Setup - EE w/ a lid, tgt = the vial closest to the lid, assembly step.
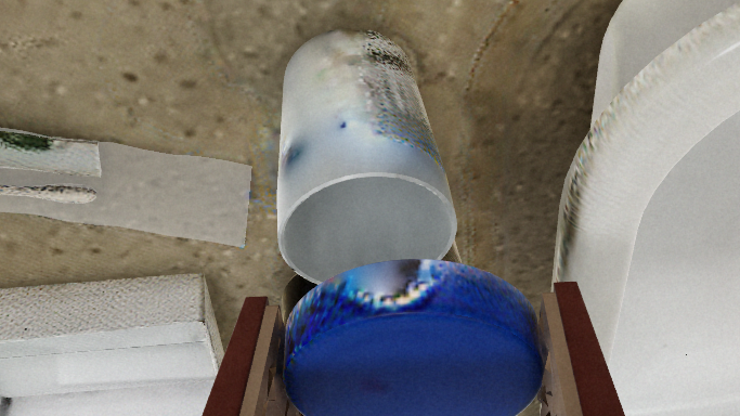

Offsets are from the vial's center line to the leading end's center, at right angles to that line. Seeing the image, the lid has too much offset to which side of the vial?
The right
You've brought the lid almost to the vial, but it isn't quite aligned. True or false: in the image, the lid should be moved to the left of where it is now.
True
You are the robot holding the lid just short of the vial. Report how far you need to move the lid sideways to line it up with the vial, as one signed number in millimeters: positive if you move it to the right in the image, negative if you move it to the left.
-5 mm
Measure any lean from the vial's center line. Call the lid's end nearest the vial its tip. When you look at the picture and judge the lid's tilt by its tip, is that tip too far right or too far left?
The tip is too far right.
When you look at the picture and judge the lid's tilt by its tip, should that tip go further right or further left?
The tip should go further left.
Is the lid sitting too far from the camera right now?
No
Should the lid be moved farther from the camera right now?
Yes
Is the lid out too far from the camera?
No
